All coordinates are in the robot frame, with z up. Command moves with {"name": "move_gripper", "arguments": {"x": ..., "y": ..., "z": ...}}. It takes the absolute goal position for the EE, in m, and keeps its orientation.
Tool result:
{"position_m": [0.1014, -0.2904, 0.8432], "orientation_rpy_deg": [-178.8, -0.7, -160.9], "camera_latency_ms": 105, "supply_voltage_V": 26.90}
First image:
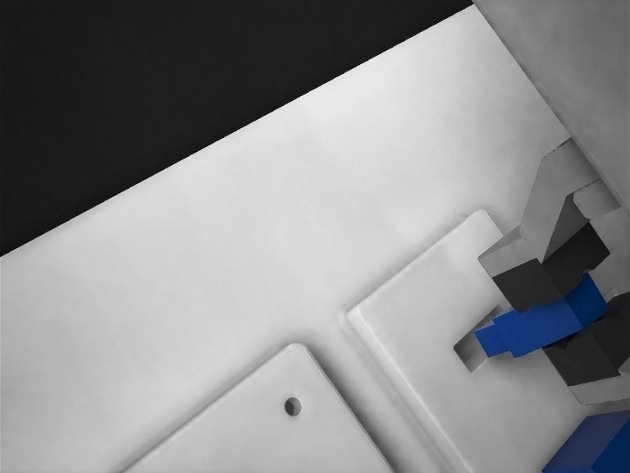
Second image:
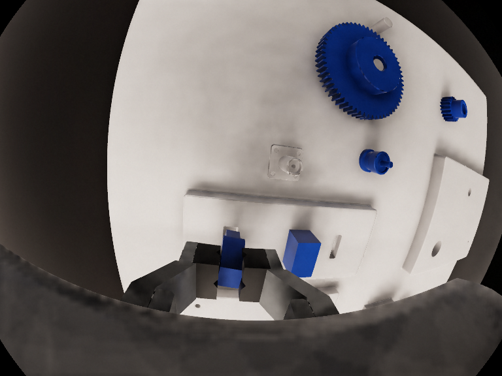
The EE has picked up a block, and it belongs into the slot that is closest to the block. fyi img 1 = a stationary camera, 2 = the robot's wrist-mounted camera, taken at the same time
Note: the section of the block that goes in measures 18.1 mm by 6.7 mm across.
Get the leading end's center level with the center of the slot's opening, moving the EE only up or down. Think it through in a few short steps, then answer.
Now at [0.1014, -0.2904, 0.8432]
Move by [0.0000, 0.0000, -0.0063]
x: 0.1014 + 0.0000 = 0.1014
y: -0.2904 + 0.0000 = -0.2904
z: 0.8432 - 0.0063 = 0.8369
Answer: {"name": "move_gripper", "arguments": {"x": 0.1014, "y": -0.2904, "z": 0.8369}}
